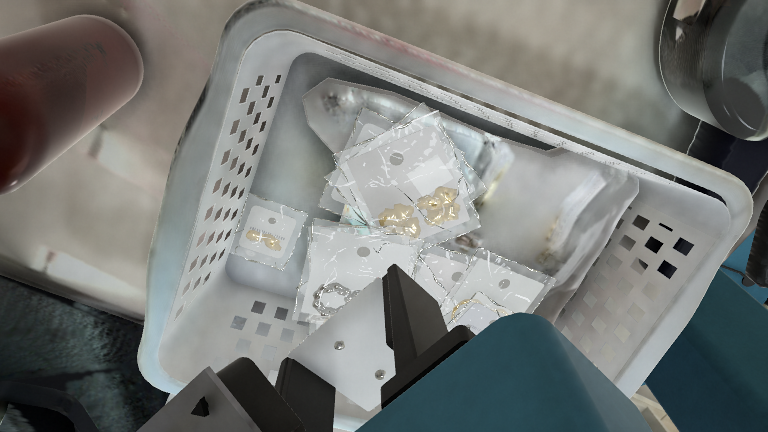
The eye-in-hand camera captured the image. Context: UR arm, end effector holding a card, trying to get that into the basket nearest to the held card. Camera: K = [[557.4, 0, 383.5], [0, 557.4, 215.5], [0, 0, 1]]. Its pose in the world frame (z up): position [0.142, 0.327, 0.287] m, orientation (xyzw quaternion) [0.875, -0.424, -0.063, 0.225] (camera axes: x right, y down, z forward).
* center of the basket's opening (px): (438, 293)
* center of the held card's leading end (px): (373, 348)
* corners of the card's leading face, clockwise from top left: (287, 354), (378, 276), (457, 342), (368, 411)
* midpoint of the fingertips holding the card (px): (357, 333)
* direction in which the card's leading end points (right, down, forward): [-0.08, -0.45, 0.89]
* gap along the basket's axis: 0.0484 m
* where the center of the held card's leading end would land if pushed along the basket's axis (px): (366, 278)
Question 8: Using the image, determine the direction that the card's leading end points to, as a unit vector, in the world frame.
[0.00, 0.01, -1.00]
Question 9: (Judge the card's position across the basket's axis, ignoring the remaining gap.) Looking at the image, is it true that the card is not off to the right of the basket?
Yes
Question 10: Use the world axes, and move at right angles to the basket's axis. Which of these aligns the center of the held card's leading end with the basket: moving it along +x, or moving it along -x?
+x
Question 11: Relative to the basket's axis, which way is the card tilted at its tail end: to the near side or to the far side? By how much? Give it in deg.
0°
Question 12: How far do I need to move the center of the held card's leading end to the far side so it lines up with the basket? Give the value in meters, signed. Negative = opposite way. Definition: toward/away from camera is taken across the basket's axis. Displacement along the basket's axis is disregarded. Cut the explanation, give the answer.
+0.0157
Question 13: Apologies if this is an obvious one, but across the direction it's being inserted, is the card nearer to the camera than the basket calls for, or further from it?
nearer
